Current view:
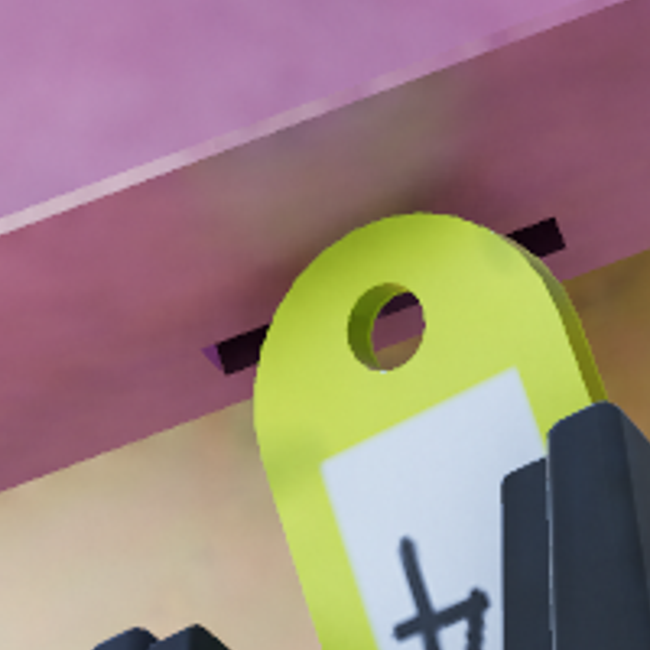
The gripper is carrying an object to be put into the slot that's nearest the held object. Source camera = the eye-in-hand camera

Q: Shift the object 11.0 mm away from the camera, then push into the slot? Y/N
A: No. Roll the object 19° clockwise, as seen from its rear end. Then make that move, and guide it straight in.
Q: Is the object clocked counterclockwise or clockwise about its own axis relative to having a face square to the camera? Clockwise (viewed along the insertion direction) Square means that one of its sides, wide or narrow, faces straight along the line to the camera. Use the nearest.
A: counterclockwise
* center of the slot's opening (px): [386, 298]
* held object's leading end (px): [365, 235]
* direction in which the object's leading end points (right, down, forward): [-0.33, -0.90, 0.29]
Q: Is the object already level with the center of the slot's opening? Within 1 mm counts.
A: yes
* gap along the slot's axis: 0.1 mm
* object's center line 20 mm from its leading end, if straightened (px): [468, 537]
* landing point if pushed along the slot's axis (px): [365, 234]
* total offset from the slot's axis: 11.0 mm
